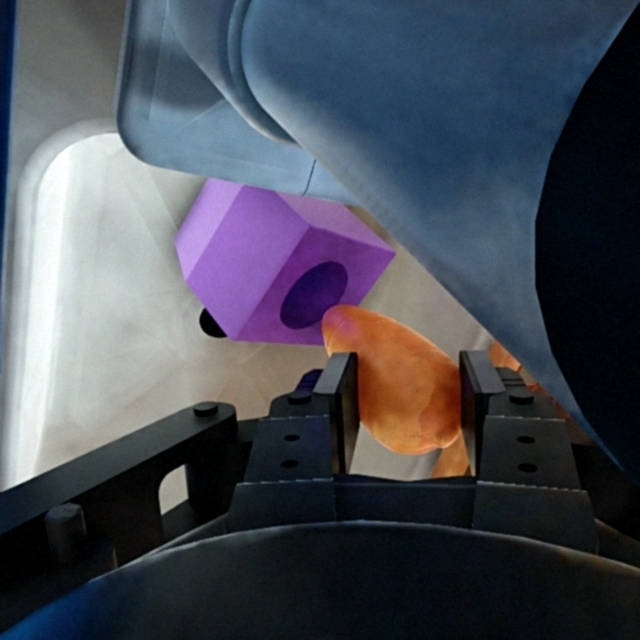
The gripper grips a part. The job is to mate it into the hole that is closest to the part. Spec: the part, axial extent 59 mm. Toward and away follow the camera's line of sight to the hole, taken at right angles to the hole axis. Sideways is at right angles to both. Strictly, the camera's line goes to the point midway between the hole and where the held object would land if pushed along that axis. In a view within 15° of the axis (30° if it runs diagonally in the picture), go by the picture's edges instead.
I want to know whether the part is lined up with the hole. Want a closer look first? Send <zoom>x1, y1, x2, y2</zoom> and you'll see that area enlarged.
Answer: <zoom>240, 230, 510, 500</zoom>
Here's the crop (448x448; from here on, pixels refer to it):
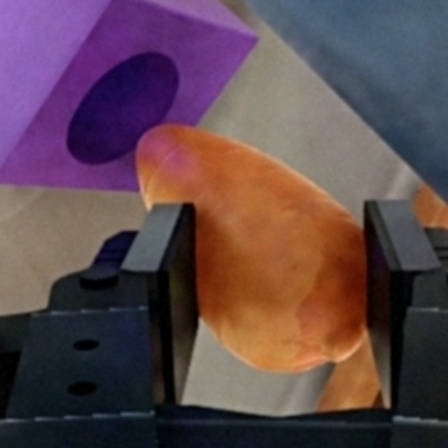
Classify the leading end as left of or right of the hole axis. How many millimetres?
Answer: 0 mm
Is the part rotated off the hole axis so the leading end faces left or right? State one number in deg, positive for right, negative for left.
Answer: 0
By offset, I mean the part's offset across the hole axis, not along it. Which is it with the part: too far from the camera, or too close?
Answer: Too far from the camera, 11 mm.
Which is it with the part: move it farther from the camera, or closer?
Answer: Move it closer to the camera, 11 mm.
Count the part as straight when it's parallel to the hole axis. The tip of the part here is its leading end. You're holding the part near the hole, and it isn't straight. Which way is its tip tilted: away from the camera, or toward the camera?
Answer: away
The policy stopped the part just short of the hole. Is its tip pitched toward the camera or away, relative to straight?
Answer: Its tip is pitched away from the camera.
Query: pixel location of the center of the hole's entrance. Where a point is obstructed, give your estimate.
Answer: [125, 110]
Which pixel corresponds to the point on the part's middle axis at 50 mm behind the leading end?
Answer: [315, 309]
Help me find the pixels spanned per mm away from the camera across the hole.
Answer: 2.8
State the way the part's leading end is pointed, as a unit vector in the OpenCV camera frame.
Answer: [-0.53, -0.59, 0.61]
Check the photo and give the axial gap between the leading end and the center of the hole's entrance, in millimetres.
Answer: 2 mm
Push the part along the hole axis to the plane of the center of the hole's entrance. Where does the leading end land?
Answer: [147, 130]
